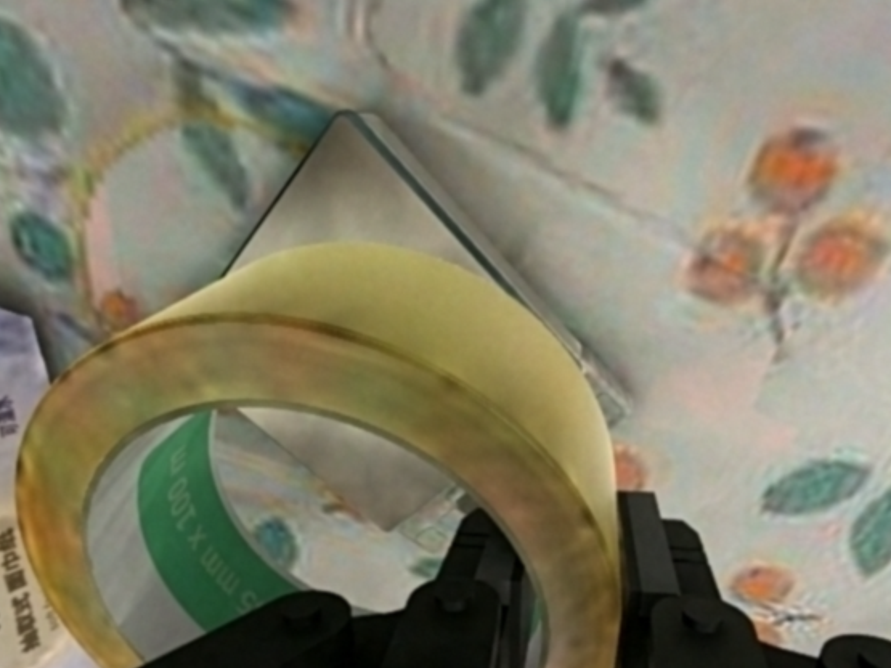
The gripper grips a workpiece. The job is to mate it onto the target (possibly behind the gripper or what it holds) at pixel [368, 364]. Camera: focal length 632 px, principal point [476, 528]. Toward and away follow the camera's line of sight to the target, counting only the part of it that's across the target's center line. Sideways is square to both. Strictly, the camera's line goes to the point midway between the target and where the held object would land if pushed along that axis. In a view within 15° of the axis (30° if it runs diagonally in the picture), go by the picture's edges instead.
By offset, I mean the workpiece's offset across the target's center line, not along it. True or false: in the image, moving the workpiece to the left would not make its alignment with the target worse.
True
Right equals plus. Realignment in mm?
-19.1 mm
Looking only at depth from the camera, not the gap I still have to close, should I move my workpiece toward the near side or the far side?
Toward the far side.
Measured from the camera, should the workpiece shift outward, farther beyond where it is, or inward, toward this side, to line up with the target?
Outward
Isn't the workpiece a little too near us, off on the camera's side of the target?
Yes
